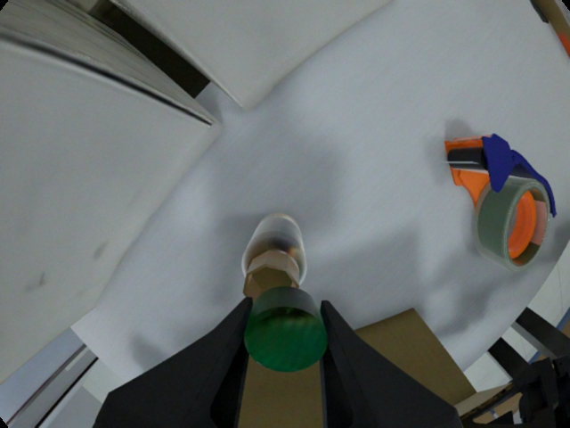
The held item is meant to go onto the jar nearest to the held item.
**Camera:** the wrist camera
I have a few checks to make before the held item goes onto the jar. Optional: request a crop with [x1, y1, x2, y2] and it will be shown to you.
[230, 180, 410, 360]
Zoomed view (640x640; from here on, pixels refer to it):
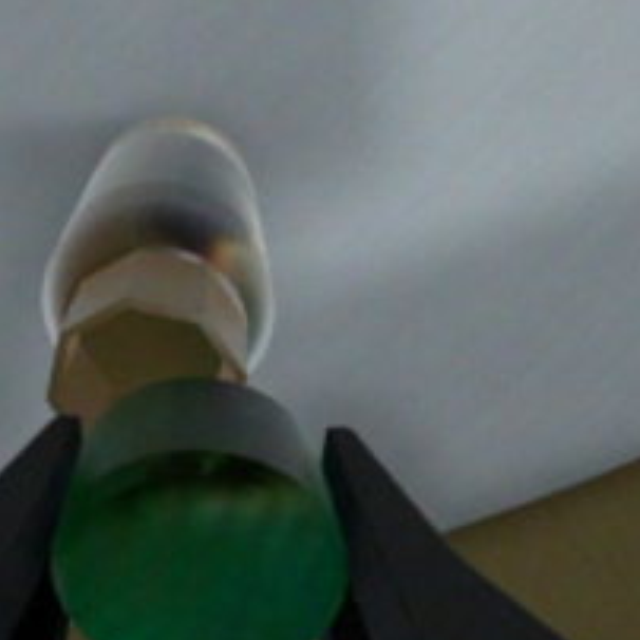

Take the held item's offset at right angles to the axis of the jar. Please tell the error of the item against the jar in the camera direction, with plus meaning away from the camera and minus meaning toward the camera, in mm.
+10 mm

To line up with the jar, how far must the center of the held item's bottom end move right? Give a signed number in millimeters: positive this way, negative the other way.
-8

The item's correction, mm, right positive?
-8 mm

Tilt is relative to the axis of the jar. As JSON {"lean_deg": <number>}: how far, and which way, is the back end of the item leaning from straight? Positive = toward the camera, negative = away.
{"lean_deg": 7}

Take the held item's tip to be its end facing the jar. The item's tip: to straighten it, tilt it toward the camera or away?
Toward, by 7°.
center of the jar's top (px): [144, 391]
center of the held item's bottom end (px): [199, 487]
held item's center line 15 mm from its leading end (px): [196, 547]
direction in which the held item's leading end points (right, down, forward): [0.02, -0.06, 1.00]
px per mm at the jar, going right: 7.7
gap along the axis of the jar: 7 mm
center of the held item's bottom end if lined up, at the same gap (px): [140, 416]
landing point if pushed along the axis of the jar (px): [200, 459]
